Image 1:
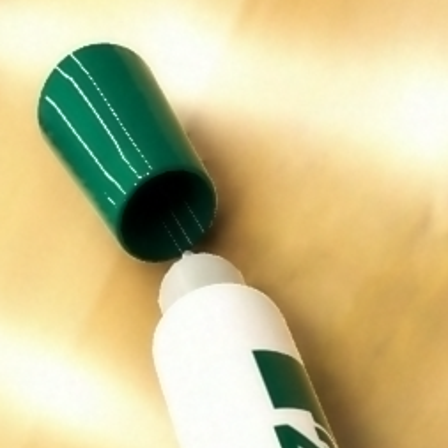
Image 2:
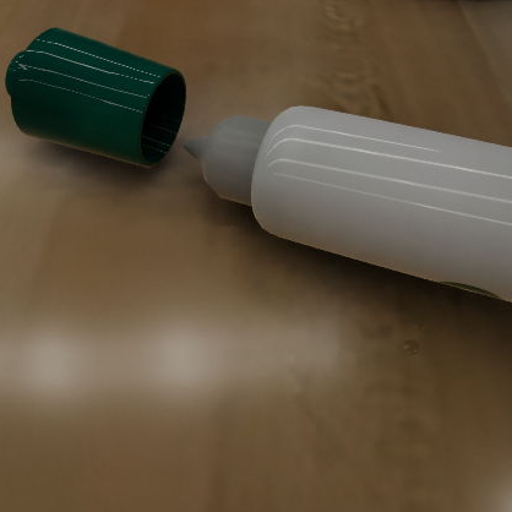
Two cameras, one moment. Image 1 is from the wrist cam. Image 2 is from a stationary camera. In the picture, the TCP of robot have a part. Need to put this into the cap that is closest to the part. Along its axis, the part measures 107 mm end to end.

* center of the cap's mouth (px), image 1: (168, 217)
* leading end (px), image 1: (187, 253)
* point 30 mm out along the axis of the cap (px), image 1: (275, 385)
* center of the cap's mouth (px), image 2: (164, 118)
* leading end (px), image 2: (185, 144)
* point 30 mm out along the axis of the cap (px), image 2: (363, 180)
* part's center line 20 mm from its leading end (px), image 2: (312, 175)
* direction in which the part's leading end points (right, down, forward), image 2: [-0.85, -0.20, 0.49]
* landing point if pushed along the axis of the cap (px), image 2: (161, 136)
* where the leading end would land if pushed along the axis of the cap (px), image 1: (173, 232)
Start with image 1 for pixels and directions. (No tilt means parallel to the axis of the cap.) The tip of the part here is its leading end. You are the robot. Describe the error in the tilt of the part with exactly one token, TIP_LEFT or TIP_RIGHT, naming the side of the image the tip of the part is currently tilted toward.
TIP_RIGHT
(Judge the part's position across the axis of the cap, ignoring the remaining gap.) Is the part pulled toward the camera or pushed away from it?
pushed
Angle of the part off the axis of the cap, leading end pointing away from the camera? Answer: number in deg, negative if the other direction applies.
+9
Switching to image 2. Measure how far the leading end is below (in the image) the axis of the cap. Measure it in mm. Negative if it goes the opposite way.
+2.7
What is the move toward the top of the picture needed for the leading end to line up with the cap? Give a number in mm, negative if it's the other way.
+2.7
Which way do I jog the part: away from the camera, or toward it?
toward
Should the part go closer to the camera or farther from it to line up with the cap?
Closer
